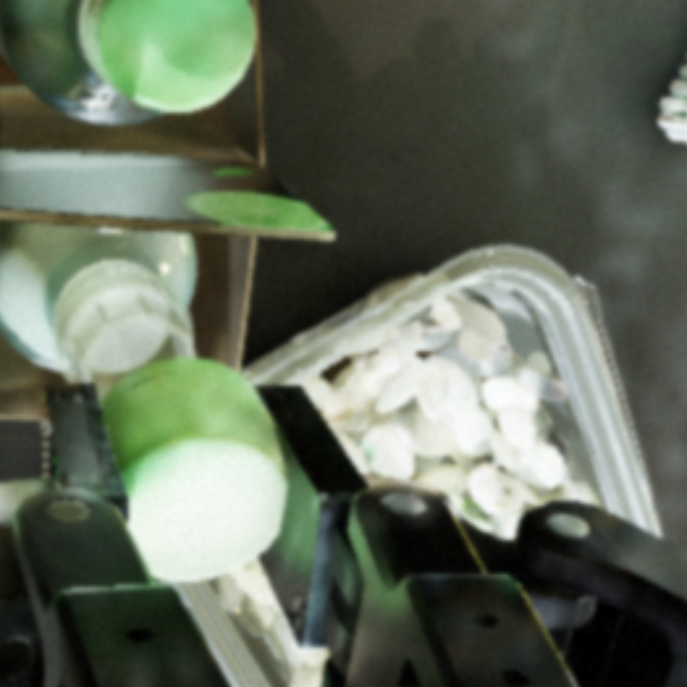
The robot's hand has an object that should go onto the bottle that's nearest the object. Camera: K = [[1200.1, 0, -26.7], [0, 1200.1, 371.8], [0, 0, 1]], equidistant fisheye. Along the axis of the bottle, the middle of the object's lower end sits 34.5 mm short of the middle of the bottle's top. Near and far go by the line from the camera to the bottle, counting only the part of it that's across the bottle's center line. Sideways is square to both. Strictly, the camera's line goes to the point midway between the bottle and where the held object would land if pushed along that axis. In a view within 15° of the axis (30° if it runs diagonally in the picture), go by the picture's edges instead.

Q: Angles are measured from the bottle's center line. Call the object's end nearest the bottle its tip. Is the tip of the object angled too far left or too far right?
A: Too far right
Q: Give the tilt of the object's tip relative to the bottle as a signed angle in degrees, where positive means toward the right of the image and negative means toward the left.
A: +7°
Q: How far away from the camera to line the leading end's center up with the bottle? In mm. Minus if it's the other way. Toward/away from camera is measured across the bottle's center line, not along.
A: 3.0
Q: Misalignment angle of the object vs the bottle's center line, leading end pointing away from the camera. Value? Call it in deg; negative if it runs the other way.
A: -12
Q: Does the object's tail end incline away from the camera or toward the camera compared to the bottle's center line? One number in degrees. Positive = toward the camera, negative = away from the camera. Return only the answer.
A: -12
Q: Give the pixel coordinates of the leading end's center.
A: [177, 432]
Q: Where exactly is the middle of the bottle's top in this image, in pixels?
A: [140, 371]
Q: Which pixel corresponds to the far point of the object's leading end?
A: [210, 493]
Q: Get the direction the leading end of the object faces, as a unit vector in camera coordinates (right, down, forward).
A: [-0.02, -0.55, 0.84]
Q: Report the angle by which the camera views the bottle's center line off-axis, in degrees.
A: 22°
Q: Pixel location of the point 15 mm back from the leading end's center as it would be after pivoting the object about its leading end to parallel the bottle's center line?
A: [199, 476]
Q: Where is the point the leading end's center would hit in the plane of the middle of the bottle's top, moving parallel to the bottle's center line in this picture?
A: [137, 354]
